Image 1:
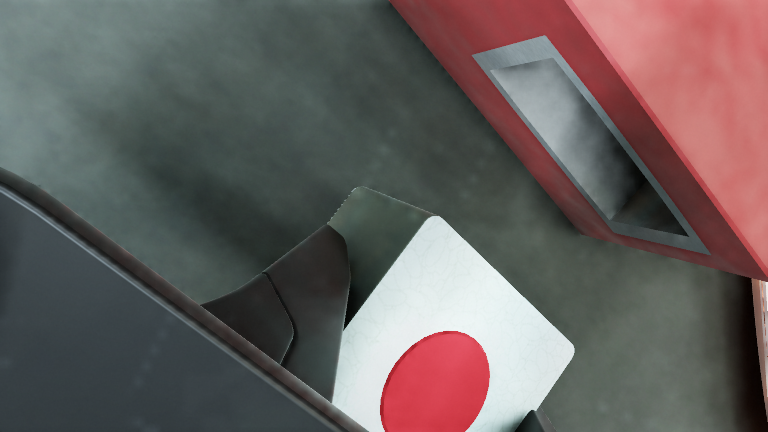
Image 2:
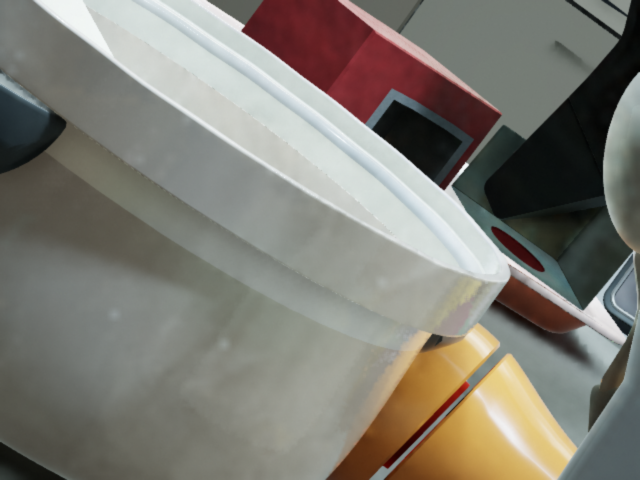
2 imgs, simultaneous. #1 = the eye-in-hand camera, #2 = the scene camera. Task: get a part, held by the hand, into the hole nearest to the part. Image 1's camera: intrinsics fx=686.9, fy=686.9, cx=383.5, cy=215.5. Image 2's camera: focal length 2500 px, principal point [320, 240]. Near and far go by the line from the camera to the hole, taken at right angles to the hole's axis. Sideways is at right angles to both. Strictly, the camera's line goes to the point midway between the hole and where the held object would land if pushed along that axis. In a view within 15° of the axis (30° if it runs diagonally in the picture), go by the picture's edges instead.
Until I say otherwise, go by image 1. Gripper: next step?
Swing the part's tail end 7.9° to the left, pivoting on its leading end. Twist it 13.9° anticlockwise, as seen from its tail end. Shift the part 11.1 mm away from the viewer. Then slide it straight in.
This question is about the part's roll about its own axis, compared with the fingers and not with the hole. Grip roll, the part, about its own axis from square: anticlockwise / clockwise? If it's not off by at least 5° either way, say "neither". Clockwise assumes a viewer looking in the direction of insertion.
Clockwise
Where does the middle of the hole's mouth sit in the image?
[585, 149]
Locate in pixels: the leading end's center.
[469, 265]
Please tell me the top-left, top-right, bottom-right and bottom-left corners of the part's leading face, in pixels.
[359, 181], [434, 210], [578, 349], [494, 305]
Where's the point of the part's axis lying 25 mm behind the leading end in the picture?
[373, 397]
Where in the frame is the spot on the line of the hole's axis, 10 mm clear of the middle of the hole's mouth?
[547, 188]
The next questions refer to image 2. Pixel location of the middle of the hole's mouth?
[404, 154]
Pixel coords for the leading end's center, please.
[491, 181]
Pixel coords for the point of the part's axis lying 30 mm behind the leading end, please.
[576, 241]
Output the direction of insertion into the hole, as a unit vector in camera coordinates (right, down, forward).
[-0.62, -0.55, 0.56]
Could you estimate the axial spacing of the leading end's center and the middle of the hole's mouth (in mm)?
31.3 mm
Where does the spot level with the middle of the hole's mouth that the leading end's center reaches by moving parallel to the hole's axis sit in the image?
[417, 120]
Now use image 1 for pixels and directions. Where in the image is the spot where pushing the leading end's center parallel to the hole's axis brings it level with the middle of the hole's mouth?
[602, 129]
